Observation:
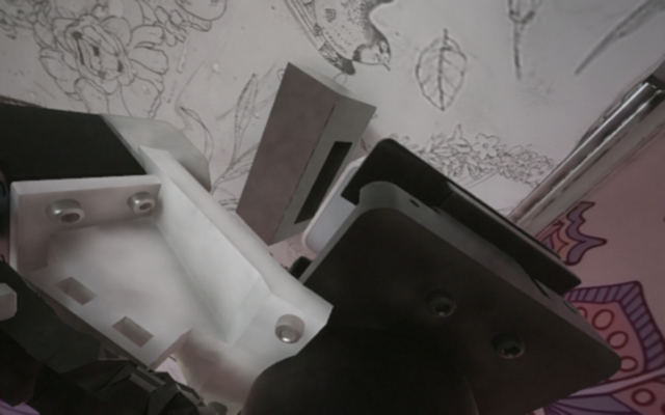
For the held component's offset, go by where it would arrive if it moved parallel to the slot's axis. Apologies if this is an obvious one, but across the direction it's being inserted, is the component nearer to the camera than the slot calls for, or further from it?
nearer
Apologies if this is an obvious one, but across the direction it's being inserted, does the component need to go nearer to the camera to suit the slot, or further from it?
further
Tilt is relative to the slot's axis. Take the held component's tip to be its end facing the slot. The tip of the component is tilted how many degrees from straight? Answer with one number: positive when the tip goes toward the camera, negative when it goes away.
+13.1°
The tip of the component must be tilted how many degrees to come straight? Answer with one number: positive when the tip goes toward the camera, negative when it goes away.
-13.1°
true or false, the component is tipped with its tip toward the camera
true
